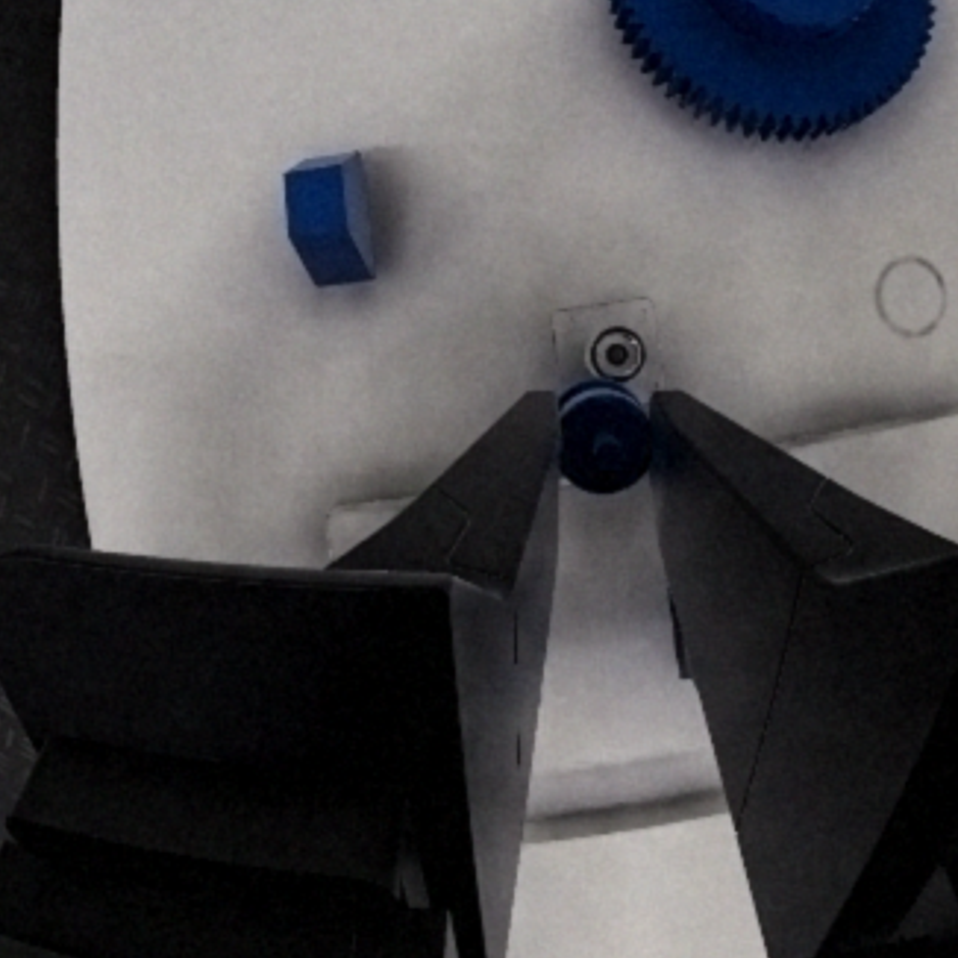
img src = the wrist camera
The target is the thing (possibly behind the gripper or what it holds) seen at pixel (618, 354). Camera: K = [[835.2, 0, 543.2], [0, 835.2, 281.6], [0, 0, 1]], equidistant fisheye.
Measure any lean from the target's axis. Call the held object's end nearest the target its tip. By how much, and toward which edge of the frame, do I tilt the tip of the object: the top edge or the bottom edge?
6.3° toward the bottom edge
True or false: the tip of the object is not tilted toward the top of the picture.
False
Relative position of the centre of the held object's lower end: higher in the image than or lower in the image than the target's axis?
lower
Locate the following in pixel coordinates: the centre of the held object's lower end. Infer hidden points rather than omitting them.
(595, 425)
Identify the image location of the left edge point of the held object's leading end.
(546, 425)
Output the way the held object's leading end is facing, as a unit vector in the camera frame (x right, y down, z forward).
[-0.02, -0.01, 1.00]
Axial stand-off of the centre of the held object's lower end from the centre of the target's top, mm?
Can't tell exactly when looking along the axis: probably 0 to 11 mm. A side view would help.
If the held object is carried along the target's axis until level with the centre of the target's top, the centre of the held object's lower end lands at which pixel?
(594, 424)
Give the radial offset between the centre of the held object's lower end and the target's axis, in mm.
11.2 mm
